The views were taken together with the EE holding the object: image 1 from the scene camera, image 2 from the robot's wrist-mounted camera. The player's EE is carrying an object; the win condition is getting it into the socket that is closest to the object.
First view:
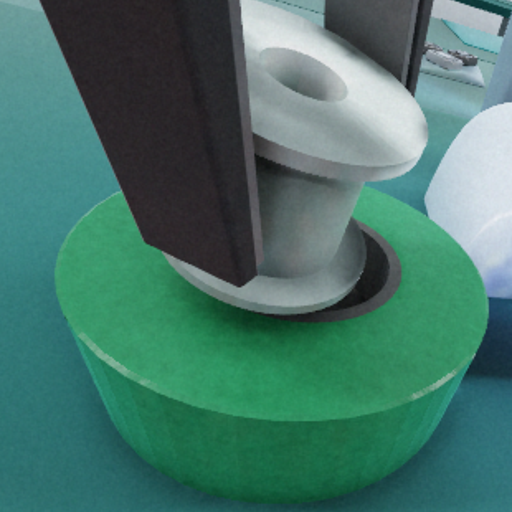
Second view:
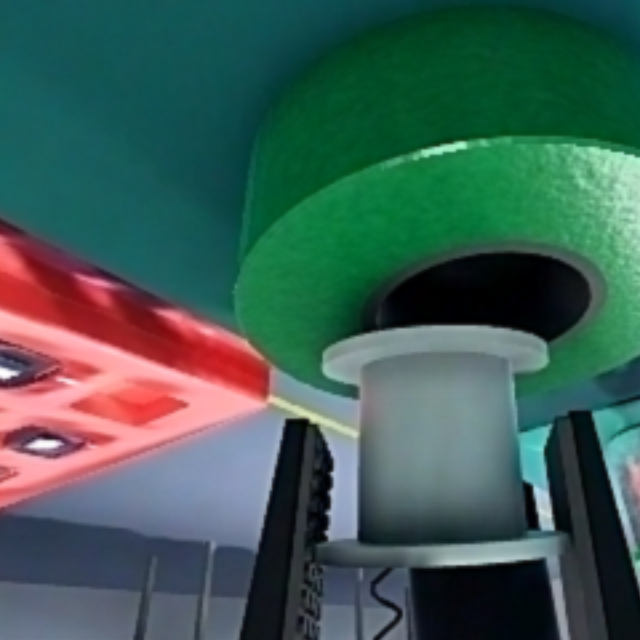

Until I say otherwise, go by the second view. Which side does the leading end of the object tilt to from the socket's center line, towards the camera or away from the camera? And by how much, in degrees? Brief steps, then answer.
If it were straight, the object would be seen about 64° from end-on
It's seen about 77° from end-on
Its tail end leans 77 - 64 = 13° away from the camera, so its leading end points towards the camera
Final answer: towards, 13°
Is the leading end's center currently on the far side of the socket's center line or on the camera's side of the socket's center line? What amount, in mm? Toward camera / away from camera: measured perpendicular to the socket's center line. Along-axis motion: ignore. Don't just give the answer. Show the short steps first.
The second view: leading end at (435, 355), socket at (484, 314)
The first view: leading end at (269, 234), socket at (304, 253)
Let g be the gap along the axis, d the offset away from the second view's camera, and s the offset to the right in the second view
s ≈ -12.6 mm
In the second view it looks 7.2 mm out along the axis: 0.87 g + 0.49 d + 0.02 s = 7.2
In the first view it looks -8.8 mm across the axis (right is positive): 0.89 d + 0.45 s = -8.8
Solving: g = 10.5 mm, d = -3.5 mm
Final answer: camera's side, 3.5 mm
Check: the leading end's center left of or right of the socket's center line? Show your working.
Leading end at (435, 355), socket at (484, 314)
Gap along the axis ≈ 10.6 mm
Pushed straight in, it lands at (430, 314)
Its miss has a component of 52.9 px left
Scale that way ≈ 4.21 px/mm
Offset = 52.9 / 4.21 = 12.6 mm
Final answer: left
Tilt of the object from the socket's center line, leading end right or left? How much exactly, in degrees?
right, 4°
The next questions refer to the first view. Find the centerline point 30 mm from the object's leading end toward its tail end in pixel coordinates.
(294, 123)
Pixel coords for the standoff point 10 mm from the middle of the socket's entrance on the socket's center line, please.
(306, 222)
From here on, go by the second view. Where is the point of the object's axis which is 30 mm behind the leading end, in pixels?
(441, 501)
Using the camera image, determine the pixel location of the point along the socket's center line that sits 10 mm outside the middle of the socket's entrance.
(490, 352)
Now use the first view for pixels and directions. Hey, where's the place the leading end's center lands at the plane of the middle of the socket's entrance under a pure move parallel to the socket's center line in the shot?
(268, 269)
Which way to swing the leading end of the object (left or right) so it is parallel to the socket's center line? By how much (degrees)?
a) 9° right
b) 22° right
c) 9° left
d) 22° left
a
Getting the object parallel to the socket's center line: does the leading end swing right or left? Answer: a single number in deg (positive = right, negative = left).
9
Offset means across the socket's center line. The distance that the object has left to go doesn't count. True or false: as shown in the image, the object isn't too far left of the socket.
False
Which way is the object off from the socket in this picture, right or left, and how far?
Left, 9.3 mm
